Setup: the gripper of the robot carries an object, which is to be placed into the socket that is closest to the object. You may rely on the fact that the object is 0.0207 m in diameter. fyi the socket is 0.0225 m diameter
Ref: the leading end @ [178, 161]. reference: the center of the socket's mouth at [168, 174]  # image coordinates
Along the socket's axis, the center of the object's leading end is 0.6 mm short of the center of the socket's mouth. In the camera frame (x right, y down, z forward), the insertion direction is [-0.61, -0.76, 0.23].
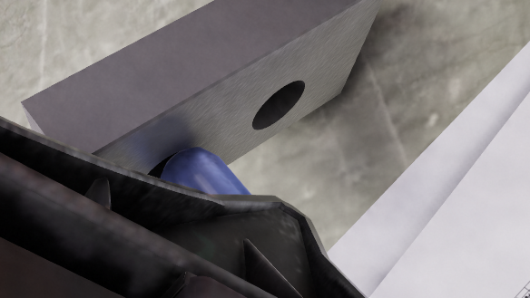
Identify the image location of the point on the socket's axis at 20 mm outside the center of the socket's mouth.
[206, 222]
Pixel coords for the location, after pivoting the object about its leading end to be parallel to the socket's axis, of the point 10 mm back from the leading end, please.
[197, 185]
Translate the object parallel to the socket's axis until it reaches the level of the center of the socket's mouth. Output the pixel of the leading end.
[177, 160]
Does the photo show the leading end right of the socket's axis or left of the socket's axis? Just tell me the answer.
right
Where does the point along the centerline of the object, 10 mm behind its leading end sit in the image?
[197, 185]
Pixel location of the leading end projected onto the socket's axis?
[169, 175]
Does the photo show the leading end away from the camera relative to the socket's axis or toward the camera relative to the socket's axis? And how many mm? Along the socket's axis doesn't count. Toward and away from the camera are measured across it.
toward, 4.7 mm
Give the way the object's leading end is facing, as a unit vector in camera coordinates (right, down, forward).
[-0.62, -0.74, 0.28]
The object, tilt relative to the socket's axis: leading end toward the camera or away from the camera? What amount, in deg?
away, 3°
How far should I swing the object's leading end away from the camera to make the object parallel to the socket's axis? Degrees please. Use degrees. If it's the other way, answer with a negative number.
-3
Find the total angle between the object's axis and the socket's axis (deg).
3°
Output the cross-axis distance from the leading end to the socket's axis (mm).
6.7 mm
